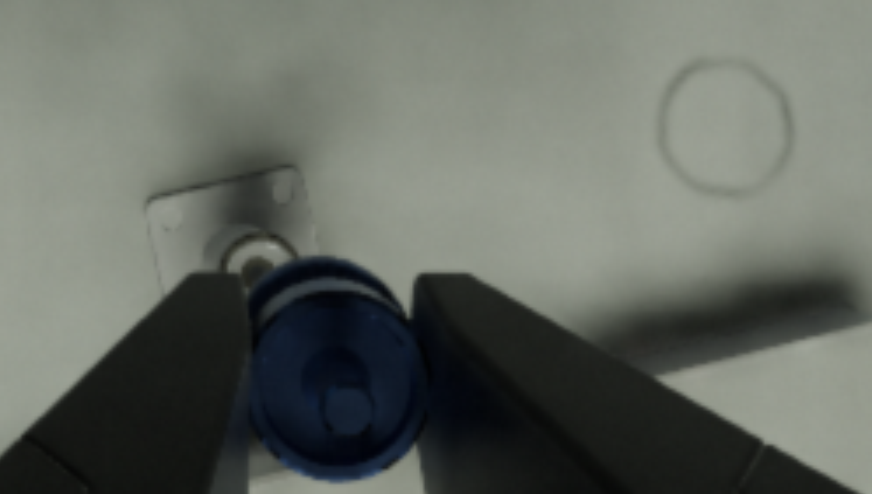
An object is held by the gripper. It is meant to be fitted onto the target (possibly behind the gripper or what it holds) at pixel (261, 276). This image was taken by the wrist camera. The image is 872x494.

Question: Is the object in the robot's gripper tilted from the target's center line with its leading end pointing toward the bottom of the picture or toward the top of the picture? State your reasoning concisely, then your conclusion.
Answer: Leading end at [319, 345]
20 mm back along its center line: [345, 403]
If it were straight, that would be at [378, 388]
The difference has a component of 14.1 px toward the bottom of the picture
At about 15.43 px/mm, that's 14.1 / 15.43 = 0.9 mm
Its tail end leans asin(0.9 / 20) = 3° that way, so its leading end points toward the top of the picture
Answer: Up
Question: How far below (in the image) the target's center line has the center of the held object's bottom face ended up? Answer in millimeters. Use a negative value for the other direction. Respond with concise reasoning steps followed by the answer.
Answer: Leading end at [319, 345], target at [261, 276]
Gap along the axis ≈ 21.7 mm
Pushed straight on, it lands at [275, 312]
Its miss has a component of 36.5 px toward the bottom of the picture
Scale that way ≈ 10.54 px/mm
Offset = 36.5 / 10.54 = 3.5 mm
Answer: 3.5
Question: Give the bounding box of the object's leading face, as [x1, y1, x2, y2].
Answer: [229, 254, 409, 436]
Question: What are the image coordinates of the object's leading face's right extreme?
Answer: [410, 346]
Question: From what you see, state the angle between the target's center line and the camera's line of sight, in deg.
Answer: 10
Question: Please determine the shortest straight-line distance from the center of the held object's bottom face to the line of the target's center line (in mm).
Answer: 3.7
